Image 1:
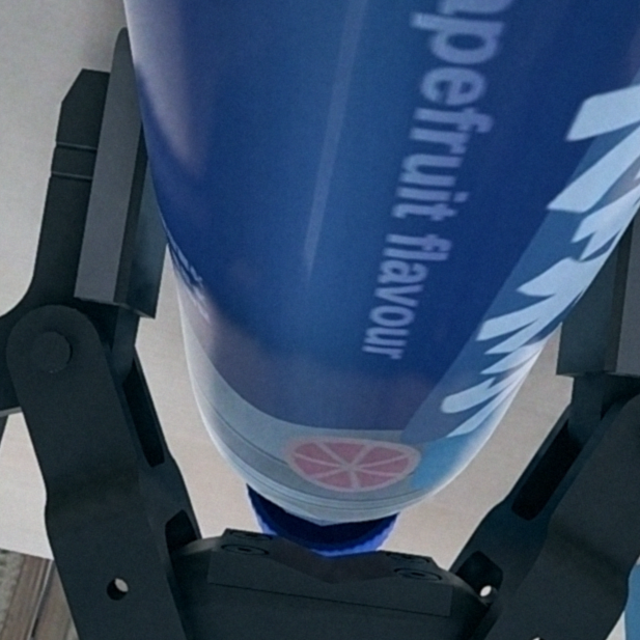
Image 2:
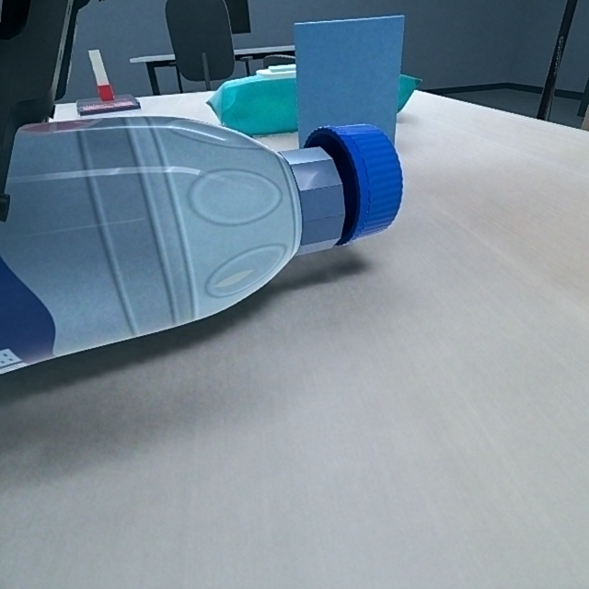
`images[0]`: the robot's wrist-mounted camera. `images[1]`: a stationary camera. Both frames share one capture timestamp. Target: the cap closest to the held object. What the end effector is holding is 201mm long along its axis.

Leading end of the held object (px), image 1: (328, 456)
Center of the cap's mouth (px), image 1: (327, 472)
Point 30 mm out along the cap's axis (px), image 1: (329, 421)
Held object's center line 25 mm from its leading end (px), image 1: (336, 416)
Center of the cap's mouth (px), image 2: (326, 189)
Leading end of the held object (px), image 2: (320, 199)
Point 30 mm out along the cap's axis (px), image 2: (248, 205)
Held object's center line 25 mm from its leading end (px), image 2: (253, 210)
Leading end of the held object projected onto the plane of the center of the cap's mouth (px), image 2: (326, 197)
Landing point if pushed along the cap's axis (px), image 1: (328, 460)
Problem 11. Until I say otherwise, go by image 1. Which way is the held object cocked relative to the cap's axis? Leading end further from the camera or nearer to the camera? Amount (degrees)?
1.3° further
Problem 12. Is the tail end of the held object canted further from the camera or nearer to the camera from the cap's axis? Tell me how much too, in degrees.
1.3° nearer
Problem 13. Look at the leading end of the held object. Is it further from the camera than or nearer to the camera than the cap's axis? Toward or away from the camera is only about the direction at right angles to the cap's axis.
Further
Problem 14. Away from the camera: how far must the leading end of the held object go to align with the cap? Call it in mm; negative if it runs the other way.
-3.0
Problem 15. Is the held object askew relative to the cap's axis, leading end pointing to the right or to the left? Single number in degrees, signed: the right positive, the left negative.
-3.2
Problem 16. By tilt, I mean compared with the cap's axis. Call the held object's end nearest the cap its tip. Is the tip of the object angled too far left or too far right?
Too far left
